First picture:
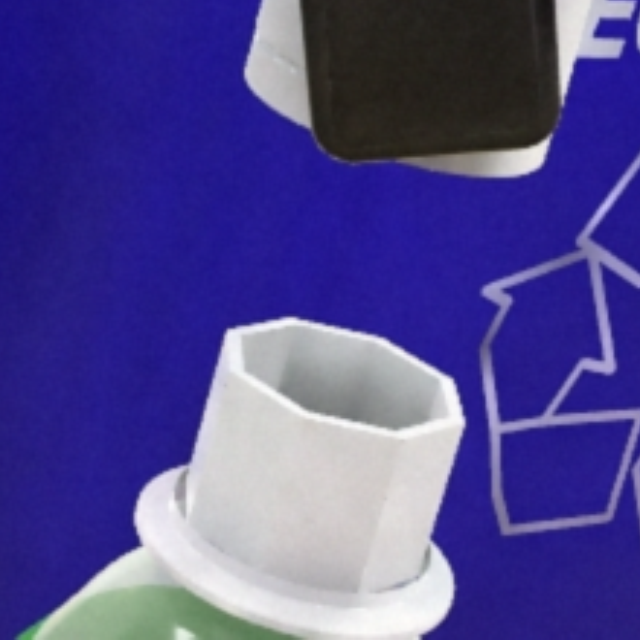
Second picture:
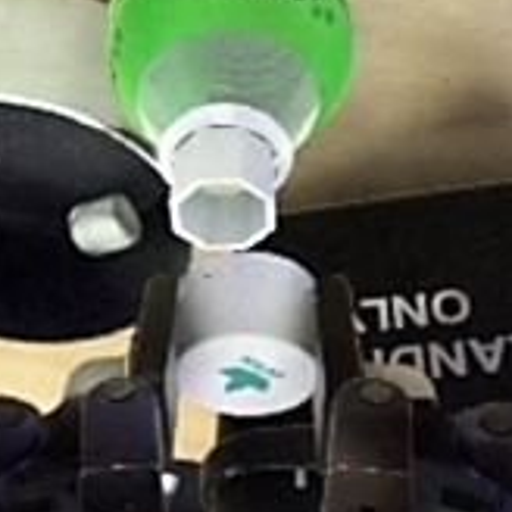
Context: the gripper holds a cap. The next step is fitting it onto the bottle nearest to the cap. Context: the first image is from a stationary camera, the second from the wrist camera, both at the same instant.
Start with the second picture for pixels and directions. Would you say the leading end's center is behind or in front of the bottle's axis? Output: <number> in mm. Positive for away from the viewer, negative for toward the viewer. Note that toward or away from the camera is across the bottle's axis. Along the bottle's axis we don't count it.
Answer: -1.8
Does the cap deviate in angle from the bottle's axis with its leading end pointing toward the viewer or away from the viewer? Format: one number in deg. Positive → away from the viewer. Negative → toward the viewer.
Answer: -1
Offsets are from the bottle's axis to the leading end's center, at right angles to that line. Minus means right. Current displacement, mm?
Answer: -6.0 mm
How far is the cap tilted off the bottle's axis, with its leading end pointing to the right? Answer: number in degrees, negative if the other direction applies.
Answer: 0
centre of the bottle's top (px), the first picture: x=344, y=375
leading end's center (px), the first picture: x=393, y=116
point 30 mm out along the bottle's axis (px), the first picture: x=427, y=87
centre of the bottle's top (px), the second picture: x=222, y=215
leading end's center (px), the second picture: x=247, y=296
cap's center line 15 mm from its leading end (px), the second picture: x=246, y=355
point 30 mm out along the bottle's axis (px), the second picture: x=217, y=320
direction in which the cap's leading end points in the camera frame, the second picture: [0.05, -0.81, 0.58]
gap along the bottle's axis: 24.7 mm
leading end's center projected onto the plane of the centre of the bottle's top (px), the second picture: x=248, y=211
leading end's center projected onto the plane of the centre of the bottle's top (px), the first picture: x=327, y=347
